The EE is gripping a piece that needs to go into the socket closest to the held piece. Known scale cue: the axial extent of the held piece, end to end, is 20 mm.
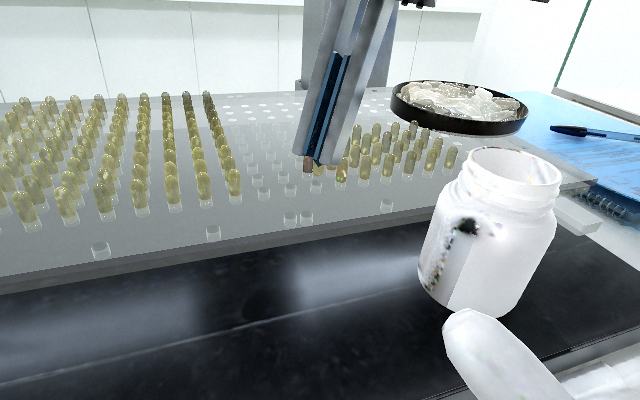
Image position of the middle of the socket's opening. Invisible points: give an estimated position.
(316, 183)

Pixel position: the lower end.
(316, 175)

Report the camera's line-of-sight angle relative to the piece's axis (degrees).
67°

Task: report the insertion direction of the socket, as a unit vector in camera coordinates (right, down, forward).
[-0.07, 0.84, 0.54]

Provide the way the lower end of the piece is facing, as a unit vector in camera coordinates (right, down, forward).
[-0.19, 0.88, 0.44]

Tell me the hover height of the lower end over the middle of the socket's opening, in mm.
6.4 mm

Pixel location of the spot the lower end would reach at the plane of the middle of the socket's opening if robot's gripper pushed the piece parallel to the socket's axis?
(316, 185)

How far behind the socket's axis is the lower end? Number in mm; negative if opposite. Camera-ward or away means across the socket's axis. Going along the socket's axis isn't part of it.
-3.1
